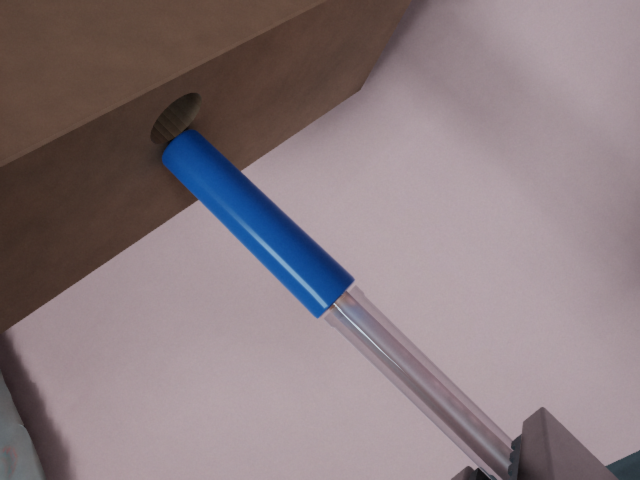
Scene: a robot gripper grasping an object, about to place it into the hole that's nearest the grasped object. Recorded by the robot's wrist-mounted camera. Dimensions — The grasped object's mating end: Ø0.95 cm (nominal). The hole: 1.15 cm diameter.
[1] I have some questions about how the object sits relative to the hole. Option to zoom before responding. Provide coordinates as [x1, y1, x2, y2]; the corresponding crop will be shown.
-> [120, 0, 400, 280]
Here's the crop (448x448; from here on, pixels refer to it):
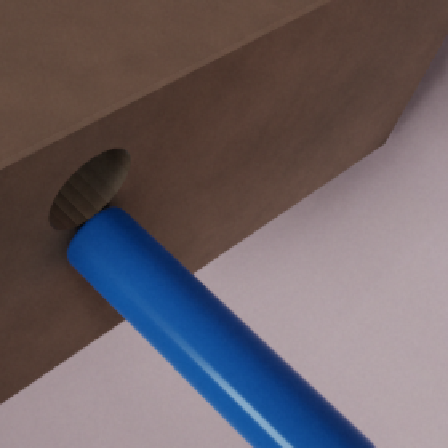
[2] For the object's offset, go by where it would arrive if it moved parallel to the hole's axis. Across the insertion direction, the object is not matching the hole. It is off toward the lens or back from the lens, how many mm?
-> Back from the lens, 8 mm.
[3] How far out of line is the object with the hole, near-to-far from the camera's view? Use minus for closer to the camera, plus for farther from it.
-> +8 mm
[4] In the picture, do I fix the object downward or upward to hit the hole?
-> Fix it upward in the picture.
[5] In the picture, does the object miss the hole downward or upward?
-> It misses downward in the picture.
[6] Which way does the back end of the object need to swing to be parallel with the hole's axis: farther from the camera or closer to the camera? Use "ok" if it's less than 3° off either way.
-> ok
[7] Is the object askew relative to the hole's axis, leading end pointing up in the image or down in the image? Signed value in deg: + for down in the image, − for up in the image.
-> +1
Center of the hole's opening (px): (90, 190)
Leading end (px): (92, 231)
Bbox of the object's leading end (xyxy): [62, 202, 120, 260]
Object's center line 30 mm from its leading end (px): (277, 411)
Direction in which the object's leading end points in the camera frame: [-0.72, -0.69, 0.10]
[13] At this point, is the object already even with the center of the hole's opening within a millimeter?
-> Yes
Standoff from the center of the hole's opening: 0 mm
